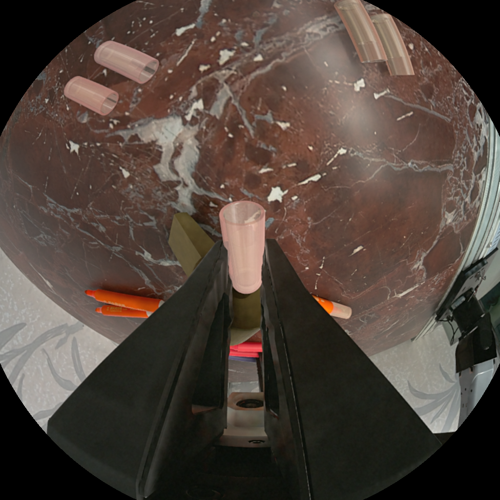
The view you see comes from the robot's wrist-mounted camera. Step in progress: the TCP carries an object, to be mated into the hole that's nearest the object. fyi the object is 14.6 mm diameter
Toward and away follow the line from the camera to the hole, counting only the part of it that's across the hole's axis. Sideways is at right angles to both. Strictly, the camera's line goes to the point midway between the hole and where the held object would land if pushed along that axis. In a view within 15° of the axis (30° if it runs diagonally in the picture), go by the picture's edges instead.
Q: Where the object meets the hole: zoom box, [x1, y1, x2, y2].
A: [180, 180, 340, 340]
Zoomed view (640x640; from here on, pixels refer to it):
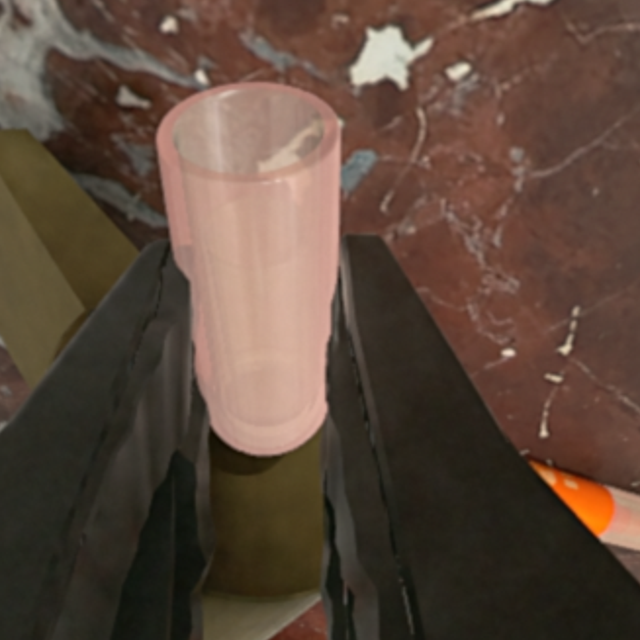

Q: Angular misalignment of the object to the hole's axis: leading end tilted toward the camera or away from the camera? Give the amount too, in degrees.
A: Away, 15°

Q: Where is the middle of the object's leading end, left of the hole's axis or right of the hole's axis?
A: Right

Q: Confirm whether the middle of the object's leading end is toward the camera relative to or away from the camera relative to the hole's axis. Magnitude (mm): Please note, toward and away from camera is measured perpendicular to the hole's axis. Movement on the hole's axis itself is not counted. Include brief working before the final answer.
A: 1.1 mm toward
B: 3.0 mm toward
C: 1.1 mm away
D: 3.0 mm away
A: Leading end at [266, 400], hole at [233, 421]
Gap along the axis ≈ 9.5 mm
Pushed straight in, it lands at [234, 444]
Its miss has a component of 18.7 px toward the camera
Scale that way ≈ 6.24 px/mm
Offset = 18.7 / 6.24 = 3.0 mm
Final answer: B

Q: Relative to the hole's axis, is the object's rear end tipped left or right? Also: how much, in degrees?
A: Left, 22°

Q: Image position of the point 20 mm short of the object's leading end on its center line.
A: [257, 272]

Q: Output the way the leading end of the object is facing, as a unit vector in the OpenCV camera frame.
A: [0.03, 0.70, 0.71]

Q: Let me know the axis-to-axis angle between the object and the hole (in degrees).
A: 27°
